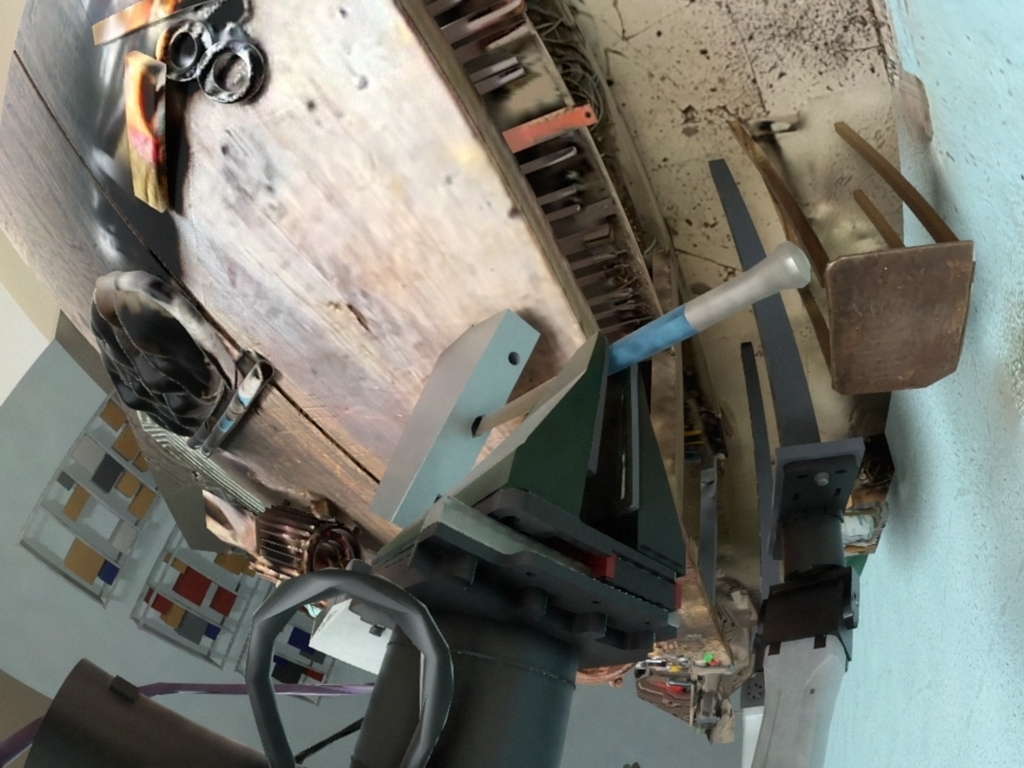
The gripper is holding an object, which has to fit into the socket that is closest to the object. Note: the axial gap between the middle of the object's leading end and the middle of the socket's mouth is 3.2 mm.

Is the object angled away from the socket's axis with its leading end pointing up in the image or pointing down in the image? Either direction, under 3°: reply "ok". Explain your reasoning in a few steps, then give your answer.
Leading end at (478, 427)
50 mm back along its center line: (525, 403)
If it were straight, that would be at (527, 422)
The difference has a component of 18.4 px up in the image
At about 2.14 px/mm, that's 18.4 / 2.14 = 8.6 mm
Its rear end leans asin(8.6 / 50) = 10° that way, so its leading end points down in the image
Answer: down
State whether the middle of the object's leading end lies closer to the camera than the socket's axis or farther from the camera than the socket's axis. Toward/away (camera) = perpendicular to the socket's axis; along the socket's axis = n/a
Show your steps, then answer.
Leading end at (478, 427), socket at (478, 426)
Gap along the axis ≈ 3.2 mm
Pushed straight in, it lands at (476, 427)
Its miss has a component of 2.8 px closer to the camera
Scale that way ≈ 1.57 px/mm
Offset = 2.8 / 1.57 = 1.8 mm
Answer: closer
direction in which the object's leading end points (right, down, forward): [-0.50, 0.30, 0.81]
